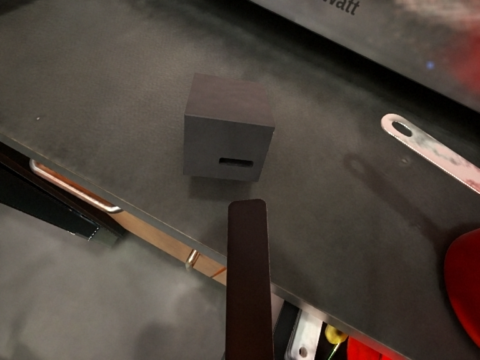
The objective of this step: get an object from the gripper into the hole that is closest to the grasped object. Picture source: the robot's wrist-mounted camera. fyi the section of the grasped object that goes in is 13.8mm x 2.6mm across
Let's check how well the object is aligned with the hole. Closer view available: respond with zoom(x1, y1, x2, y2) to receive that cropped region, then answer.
zoom(130, 90, 400, 360)
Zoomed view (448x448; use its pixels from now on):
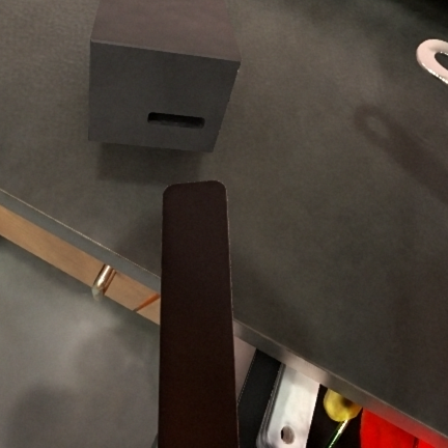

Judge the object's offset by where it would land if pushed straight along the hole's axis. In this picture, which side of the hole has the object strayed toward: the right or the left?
It has strayed toward the right.

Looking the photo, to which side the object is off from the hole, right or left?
Right

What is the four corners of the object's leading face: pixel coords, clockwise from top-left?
(164, 182), (223, 177), (224, 185), (166, 190)

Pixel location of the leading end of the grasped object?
(194, 183)

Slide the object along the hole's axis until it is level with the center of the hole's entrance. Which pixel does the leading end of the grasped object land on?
(188, 117)

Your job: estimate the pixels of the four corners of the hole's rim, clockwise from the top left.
(148, 111), (206, 118), (203, 129), (146, 123)

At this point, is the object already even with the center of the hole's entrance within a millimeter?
no

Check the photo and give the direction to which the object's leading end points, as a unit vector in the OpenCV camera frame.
[0.01, -0.67, 0.74]

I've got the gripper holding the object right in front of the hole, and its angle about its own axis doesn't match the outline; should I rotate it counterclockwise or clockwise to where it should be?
Rotate it 18° clockwise.

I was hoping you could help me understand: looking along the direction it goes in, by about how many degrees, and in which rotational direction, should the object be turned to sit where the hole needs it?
18° clockwise

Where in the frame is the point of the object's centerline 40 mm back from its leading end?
(197, 388)

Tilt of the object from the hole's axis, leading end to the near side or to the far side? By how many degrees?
far side, 1°

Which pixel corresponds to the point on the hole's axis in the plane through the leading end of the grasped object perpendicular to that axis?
(180, 187)

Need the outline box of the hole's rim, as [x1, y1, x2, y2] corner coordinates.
[146, 111, 206, 129]

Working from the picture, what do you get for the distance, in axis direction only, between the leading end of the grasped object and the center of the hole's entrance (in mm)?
23 mm

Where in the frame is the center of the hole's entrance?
(176, 120)

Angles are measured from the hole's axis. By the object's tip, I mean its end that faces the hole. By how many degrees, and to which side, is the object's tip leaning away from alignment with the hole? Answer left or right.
3 degrees, right

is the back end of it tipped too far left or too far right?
left
